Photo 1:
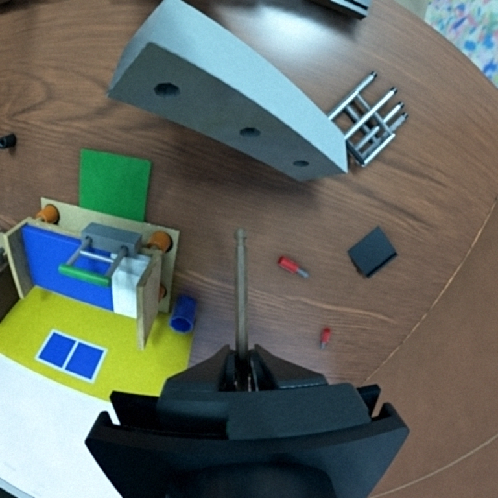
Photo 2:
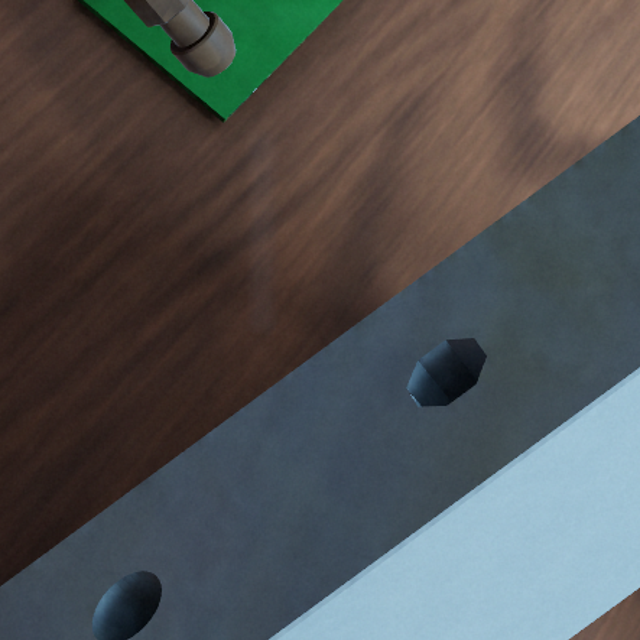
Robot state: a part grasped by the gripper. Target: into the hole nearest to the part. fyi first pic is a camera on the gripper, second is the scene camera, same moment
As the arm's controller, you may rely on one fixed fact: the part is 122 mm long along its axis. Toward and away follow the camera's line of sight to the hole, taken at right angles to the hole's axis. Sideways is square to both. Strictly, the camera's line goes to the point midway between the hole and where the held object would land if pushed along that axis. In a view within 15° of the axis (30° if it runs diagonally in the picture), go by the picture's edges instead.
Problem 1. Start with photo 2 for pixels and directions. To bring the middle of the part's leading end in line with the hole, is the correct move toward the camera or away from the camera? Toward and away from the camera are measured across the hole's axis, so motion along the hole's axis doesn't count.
Toward

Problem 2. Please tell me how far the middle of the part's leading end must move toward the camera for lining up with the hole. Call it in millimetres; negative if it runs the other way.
2.3

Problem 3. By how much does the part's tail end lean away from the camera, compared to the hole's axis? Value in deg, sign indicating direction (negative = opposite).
-2

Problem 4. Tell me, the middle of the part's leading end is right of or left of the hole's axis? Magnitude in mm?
1.9 mm right

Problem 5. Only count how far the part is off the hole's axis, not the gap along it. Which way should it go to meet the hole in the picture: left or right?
Left
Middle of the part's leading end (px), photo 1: [240, 228]
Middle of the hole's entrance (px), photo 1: [250, 132]
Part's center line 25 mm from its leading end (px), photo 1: [240, 269]
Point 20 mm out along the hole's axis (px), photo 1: [248, 159]
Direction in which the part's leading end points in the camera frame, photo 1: [-0.01, -1.00, 0.05]
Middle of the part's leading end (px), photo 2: [219, 62]
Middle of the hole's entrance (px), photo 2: [446, 372]
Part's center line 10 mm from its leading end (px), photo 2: [174, 10]
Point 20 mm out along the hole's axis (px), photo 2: [384, 293]
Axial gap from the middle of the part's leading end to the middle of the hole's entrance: 66.1 mm
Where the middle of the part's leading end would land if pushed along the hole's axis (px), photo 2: [449, 358]
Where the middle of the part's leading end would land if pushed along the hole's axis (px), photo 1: [245, 132]
